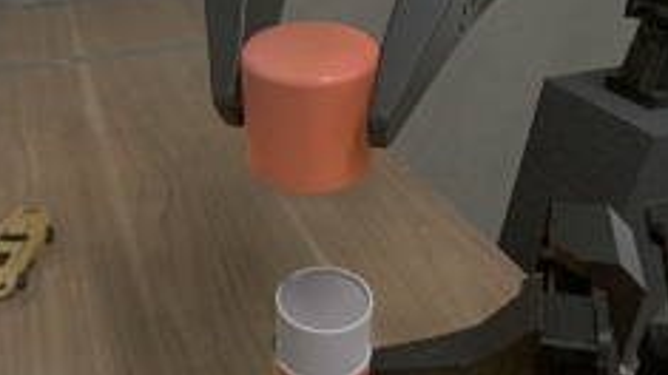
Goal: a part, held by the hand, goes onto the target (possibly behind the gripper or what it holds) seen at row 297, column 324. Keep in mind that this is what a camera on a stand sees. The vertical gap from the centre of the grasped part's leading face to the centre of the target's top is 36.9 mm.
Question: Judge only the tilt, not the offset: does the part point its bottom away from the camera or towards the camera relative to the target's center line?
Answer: away

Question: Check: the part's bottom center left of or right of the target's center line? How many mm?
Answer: left, 4.8 mm

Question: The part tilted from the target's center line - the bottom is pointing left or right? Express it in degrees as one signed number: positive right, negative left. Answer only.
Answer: 1

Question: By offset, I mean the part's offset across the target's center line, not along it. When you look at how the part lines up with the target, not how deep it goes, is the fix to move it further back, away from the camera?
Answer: No

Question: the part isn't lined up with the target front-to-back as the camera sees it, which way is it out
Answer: back, away from the camera

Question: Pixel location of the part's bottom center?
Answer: (309, 155)

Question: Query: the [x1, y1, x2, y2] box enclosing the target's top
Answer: [275, 266, 373, 332]

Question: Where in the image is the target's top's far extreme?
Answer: (325, 266)

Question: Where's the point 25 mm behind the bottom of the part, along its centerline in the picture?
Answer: (310, 46)

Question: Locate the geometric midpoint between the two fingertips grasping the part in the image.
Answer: (311, 132)

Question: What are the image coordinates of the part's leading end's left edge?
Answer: (248, 154)

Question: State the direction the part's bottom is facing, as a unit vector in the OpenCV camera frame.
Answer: [0.02, 0.72, 0.69]

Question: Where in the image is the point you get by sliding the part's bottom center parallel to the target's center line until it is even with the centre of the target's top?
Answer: (306, 281)

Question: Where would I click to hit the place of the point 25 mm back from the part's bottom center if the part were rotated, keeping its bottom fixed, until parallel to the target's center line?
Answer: (313, 41)
